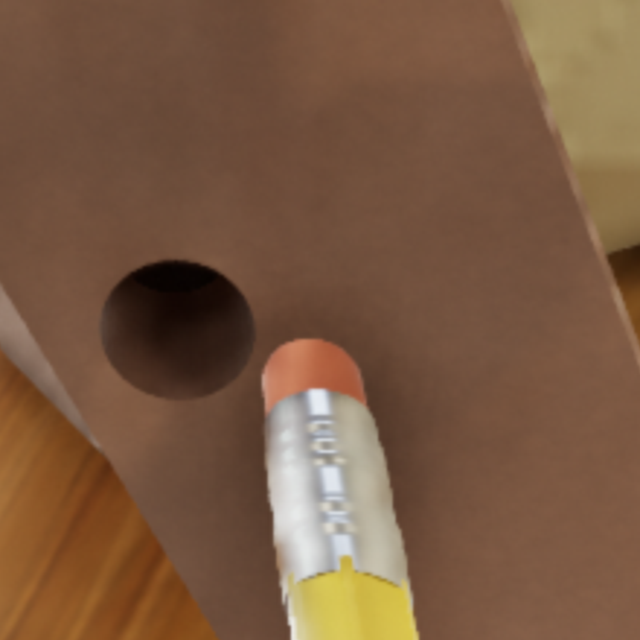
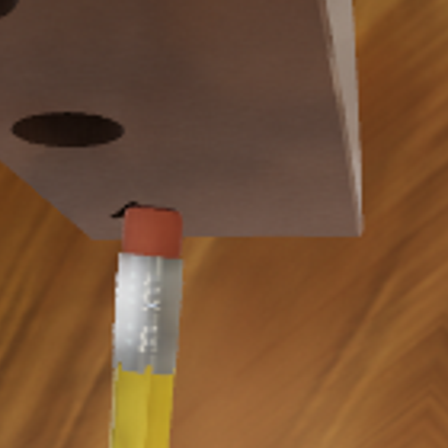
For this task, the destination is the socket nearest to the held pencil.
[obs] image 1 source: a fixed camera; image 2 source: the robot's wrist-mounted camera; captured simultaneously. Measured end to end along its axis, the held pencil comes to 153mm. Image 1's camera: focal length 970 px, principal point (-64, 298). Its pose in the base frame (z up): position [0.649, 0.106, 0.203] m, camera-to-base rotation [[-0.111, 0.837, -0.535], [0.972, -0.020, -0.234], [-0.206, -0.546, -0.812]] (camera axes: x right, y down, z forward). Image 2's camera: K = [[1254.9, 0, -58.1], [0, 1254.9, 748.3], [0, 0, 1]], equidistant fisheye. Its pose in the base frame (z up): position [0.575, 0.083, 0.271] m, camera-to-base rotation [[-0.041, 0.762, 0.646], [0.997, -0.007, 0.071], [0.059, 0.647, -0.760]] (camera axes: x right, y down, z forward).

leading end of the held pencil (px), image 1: (308, 365)
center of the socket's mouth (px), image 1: (176, 332)
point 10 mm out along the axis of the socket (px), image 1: (178, 398)
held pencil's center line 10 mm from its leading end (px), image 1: (326, 479)
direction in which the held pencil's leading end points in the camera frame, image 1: [0.15, -0.70, 0.70]
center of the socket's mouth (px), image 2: (67, 130)
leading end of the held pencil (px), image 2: (154, 205)
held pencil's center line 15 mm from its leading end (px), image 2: (146, 335)
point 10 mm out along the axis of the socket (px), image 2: (68, 214)
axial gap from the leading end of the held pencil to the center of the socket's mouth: 9 mm
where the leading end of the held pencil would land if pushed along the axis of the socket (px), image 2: (153, 131)
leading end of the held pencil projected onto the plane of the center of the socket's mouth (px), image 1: (293, 308)
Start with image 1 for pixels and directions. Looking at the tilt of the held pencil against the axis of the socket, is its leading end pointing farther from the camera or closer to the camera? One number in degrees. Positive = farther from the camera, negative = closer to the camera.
-17.2
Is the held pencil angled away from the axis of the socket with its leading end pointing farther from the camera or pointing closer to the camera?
closer
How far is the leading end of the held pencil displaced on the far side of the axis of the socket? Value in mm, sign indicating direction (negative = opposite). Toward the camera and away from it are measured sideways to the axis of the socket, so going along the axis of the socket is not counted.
-1
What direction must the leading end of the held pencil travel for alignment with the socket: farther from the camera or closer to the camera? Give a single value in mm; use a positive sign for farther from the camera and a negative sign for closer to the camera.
+1
